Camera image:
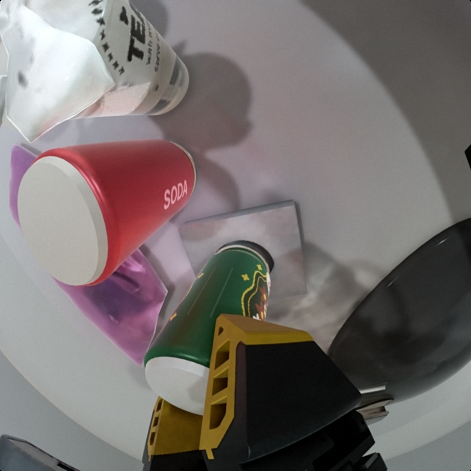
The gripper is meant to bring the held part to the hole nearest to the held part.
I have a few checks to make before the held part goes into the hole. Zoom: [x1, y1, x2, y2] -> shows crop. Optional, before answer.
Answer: [90, 191, 370, 471]
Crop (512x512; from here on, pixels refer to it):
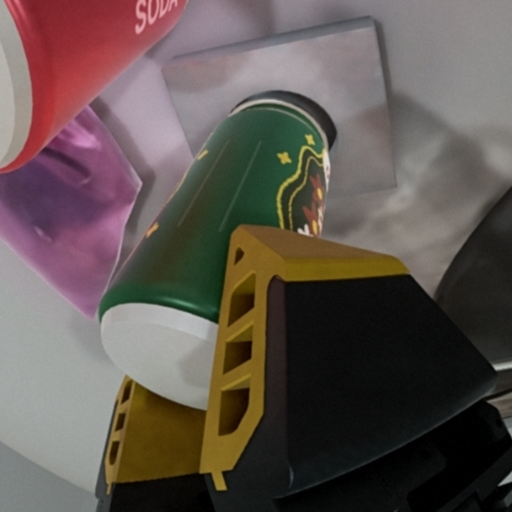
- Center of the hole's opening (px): (279, 143)
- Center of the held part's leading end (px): (273, 147)
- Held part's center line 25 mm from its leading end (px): (262, 176)
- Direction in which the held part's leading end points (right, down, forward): [0.21, -0.37, 0.91]
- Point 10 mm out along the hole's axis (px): (277, 154)
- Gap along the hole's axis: 0.004 m
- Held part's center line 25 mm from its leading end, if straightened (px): (267, 177)
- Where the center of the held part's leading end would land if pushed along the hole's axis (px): (274, 143)

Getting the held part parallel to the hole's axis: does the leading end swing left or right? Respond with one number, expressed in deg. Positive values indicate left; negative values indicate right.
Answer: 5

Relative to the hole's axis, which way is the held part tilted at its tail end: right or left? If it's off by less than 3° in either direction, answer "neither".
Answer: Left

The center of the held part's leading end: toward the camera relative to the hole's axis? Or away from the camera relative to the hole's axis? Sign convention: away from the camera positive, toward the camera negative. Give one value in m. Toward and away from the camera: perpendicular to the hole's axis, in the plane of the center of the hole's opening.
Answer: 0.000
